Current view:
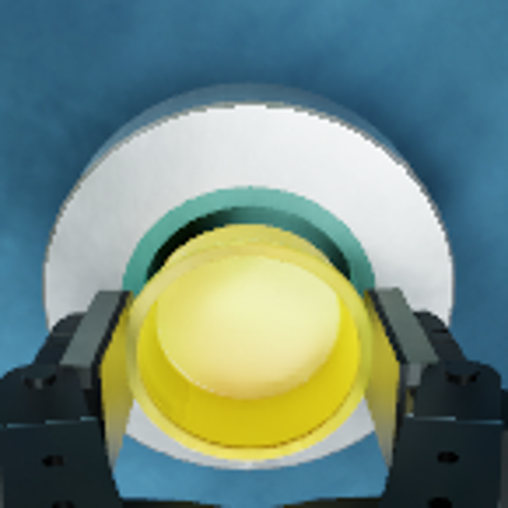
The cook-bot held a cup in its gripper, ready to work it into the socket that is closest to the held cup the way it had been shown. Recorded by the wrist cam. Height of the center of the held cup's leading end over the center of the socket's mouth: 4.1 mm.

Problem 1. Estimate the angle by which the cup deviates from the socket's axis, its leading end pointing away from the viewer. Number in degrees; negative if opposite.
2

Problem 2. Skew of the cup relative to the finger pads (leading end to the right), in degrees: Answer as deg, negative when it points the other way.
0

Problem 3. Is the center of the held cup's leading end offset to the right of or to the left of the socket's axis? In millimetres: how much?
left, 0.3 mm
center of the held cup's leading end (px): (248, 317)
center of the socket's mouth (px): (249, 307)
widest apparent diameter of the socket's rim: 217 px
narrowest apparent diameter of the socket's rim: 191 px
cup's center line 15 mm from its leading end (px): (248, 350)
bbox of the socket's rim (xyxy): [140, 205, 357, 398]
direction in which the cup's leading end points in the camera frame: [-0.01, -0.15, 0.99]
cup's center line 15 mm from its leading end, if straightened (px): (249, 353)
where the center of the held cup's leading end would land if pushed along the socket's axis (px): (247, 308)
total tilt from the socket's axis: 2°
